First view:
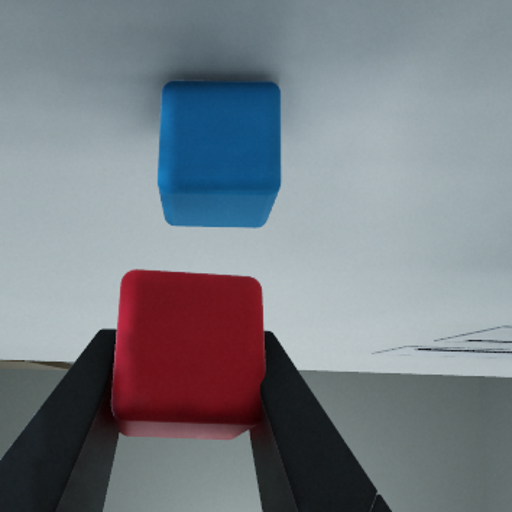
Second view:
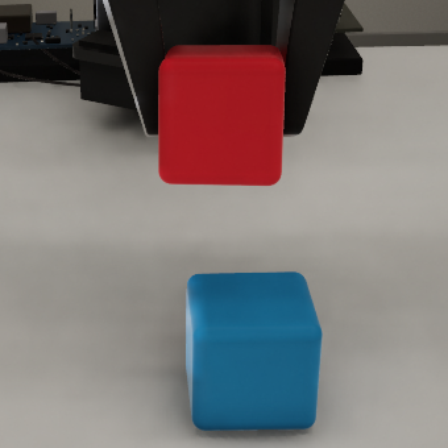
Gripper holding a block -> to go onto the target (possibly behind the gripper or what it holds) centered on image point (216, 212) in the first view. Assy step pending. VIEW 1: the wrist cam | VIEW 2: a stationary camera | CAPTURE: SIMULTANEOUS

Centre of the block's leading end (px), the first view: (186, 296)
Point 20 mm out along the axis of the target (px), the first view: (215, 296)
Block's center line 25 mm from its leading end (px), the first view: (183, 425)
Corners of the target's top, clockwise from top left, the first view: (158, 189), (280, 191), (264, 230), (166, 228)
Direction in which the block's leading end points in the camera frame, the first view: [0.03, -0.93, 0.38]
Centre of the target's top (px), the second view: (252, 297)
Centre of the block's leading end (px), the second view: (220, 173)
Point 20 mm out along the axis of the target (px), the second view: (255, 213)
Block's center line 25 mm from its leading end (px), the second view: (222, 56)
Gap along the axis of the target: 22.9 mm
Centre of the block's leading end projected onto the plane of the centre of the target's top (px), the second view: (218, 266)
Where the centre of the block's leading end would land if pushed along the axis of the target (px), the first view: (190, 187)
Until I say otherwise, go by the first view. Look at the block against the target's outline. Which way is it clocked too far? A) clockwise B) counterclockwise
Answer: A
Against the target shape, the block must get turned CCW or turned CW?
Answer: CCW
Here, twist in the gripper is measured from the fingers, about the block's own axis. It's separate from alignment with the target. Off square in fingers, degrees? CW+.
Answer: +6°
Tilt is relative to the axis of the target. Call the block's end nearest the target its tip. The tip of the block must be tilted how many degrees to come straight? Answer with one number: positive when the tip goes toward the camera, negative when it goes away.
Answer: +12°
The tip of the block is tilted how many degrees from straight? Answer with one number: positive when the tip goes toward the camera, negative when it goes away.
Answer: -12°
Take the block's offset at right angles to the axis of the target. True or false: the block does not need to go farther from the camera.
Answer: False
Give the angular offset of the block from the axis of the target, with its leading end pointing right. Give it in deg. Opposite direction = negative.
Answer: -1
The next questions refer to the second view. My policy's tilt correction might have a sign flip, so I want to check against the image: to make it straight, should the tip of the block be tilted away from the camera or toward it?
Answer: The tip should be tilted away from the camera.
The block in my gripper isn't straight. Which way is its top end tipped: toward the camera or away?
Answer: Away from the camera.
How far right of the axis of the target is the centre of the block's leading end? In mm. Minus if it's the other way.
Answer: -7.5
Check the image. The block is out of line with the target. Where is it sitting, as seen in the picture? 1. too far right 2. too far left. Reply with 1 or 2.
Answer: 2
